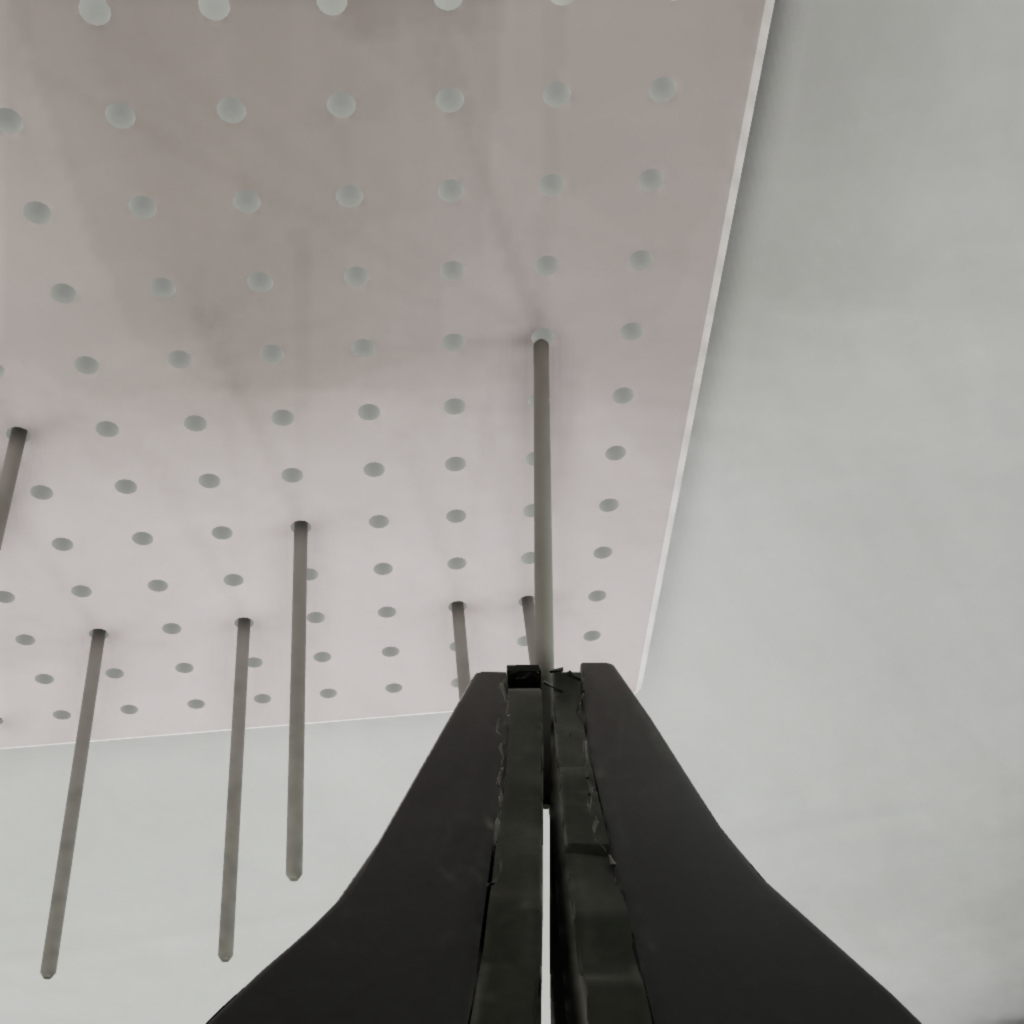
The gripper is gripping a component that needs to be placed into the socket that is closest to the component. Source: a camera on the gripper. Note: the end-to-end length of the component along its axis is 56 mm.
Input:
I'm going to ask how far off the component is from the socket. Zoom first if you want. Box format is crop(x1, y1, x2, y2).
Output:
crop(420, 290, 660, 530)
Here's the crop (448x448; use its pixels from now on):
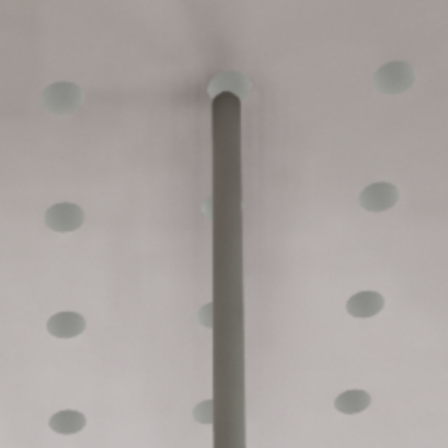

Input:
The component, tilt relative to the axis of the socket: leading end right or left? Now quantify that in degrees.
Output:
6° right

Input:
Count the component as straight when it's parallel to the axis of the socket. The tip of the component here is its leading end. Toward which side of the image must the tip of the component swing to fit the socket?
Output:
Left

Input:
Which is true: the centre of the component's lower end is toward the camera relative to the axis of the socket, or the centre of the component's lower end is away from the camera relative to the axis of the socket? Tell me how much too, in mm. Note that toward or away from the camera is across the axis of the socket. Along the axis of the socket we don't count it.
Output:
0 mm

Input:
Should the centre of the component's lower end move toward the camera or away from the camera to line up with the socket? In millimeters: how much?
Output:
0 mm

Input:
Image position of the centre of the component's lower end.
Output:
(226, 96)

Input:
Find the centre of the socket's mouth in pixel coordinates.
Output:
(229, 87)

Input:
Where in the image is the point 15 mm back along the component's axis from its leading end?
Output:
(227, 281)

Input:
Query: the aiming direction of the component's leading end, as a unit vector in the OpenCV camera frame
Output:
[0.01, -0.77, 0.64]

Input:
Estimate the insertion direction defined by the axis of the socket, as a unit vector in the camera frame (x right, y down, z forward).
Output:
[-0.10, -0.75, 0.65]

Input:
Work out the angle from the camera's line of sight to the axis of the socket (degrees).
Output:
42

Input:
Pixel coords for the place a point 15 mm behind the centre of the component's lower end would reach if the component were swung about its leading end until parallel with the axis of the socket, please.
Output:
(257, 278)

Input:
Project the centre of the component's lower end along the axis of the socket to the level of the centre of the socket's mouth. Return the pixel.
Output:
(224, 87)
